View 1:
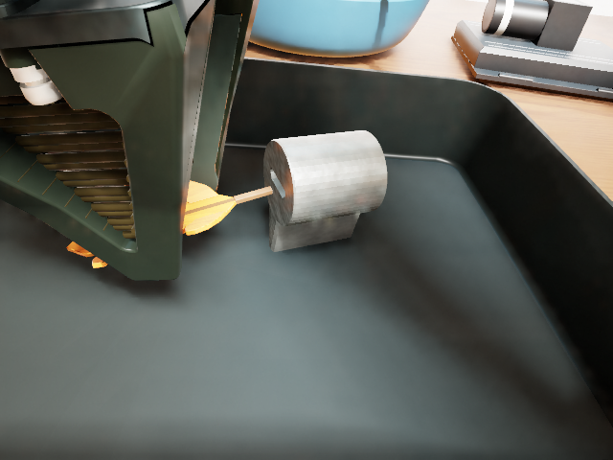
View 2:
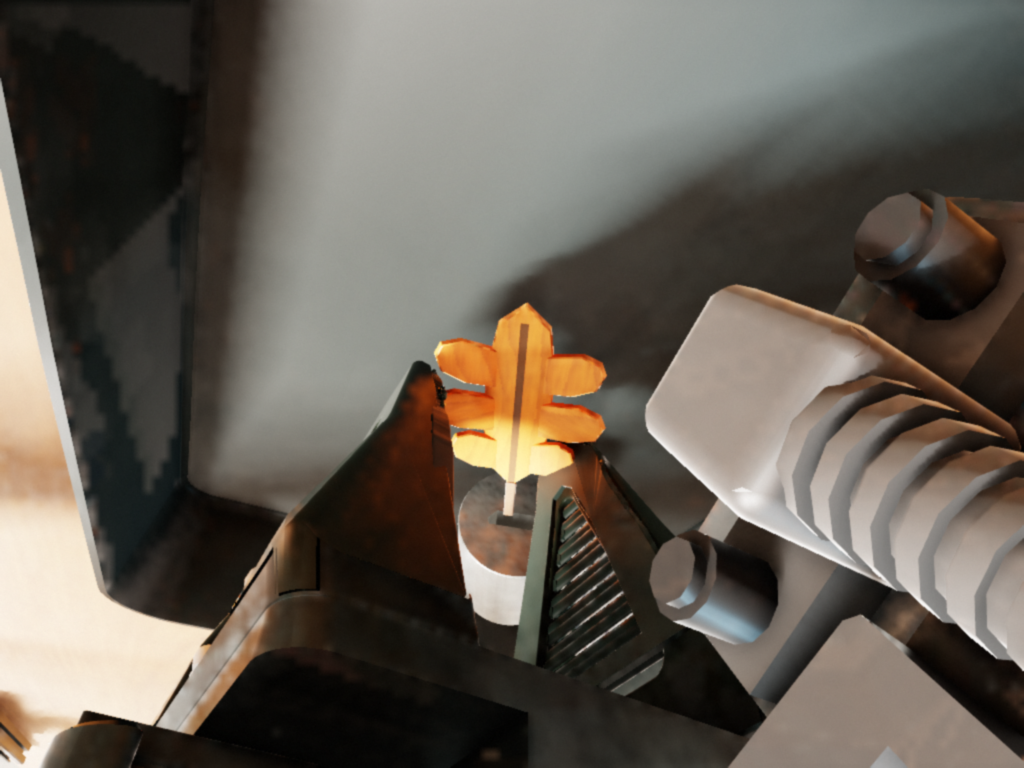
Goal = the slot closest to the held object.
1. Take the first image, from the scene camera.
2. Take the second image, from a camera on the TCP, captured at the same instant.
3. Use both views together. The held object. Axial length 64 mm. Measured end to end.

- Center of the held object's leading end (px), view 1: (271, 189)
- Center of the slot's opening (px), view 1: (277, 183)
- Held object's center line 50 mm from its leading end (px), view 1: (117, 234)
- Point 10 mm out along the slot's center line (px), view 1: (249, 187)
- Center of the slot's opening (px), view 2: (517, 520)
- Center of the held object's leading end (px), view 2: (508, 512)
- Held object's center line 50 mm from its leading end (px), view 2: (521, 363)
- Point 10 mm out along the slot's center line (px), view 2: (520, 501)
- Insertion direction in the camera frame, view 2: [-0.06, 0.60, 0.80]
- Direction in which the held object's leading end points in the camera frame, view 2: [-0.06, 0.72, 0.69]
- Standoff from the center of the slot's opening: 2.9 mm
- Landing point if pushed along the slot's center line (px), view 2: (507, 518)
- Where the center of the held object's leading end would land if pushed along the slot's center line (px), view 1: (279, 188)
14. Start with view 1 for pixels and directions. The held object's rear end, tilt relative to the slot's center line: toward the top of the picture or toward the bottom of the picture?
Down
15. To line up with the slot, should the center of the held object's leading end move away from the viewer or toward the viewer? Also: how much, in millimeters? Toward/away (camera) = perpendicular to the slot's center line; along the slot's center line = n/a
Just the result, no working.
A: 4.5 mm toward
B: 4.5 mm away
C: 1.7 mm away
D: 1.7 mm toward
C
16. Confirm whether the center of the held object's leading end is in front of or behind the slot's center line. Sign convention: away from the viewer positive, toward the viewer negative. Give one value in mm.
-1.7
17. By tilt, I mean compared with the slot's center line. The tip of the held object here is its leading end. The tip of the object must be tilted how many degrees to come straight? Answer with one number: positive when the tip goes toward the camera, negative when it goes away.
-4.6°
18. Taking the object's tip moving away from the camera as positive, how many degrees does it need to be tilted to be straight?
4.6°
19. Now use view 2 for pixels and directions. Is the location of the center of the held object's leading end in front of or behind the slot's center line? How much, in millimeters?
Behind, 0.3 mm
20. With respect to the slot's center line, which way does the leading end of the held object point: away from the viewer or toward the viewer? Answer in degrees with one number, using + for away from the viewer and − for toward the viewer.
-8.7
